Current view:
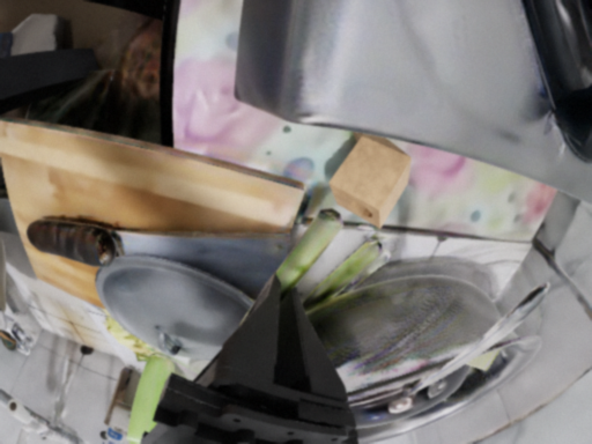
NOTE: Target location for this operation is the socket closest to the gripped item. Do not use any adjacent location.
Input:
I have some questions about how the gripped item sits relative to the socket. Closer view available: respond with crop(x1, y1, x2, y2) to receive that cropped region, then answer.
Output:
crop(270, 100, 430, 260)
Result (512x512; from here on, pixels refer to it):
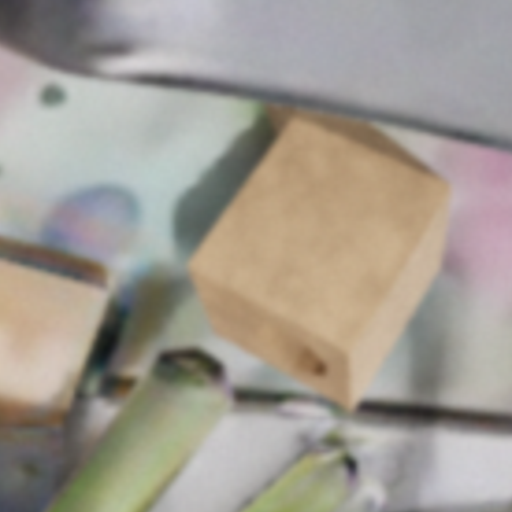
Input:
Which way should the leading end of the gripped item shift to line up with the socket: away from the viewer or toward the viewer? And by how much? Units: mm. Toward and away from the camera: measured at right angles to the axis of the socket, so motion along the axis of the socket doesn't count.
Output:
Unclear from this view: somewhere between 7.0 mm away and 17.0 mm away. A closer look or another angle would help.
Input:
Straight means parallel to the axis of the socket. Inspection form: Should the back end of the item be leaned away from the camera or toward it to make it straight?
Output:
The back end should be leaned 14.6° toward the camera.
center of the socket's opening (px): (289, 349)
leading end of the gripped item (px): (212, 355)
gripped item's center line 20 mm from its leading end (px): (145, 447)
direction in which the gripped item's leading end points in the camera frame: [0.57, -0.81, -0.14]
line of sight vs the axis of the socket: 72.6 degrees
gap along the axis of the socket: 11.8 mm
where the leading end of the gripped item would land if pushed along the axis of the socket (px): (248, 303)
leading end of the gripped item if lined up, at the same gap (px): (255, 400)
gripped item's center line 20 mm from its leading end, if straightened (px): (146, 448)
